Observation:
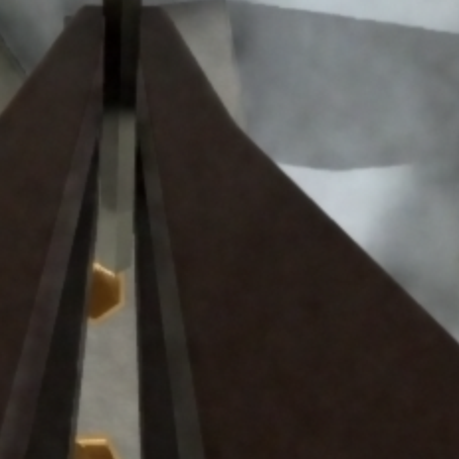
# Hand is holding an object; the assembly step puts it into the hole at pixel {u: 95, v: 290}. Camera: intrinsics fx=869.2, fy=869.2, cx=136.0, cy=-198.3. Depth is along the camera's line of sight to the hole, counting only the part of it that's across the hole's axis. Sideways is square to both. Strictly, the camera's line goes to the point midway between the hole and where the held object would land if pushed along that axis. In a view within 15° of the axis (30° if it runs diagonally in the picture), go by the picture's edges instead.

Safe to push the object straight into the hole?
Not yet. Swing the object's rear end 16 deg left and 5 deg toward the camera, pivoting on its leading end. Shift the object 0.50 cm left and 0.73 cm away from the camera. Then guide it straight in.
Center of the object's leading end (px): [115, 257]
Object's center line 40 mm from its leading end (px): [125, 55]
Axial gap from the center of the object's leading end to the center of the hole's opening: 2.20 cm
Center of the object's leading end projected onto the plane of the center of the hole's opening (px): [141, 314]
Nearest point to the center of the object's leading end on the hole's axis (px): [65, 232]
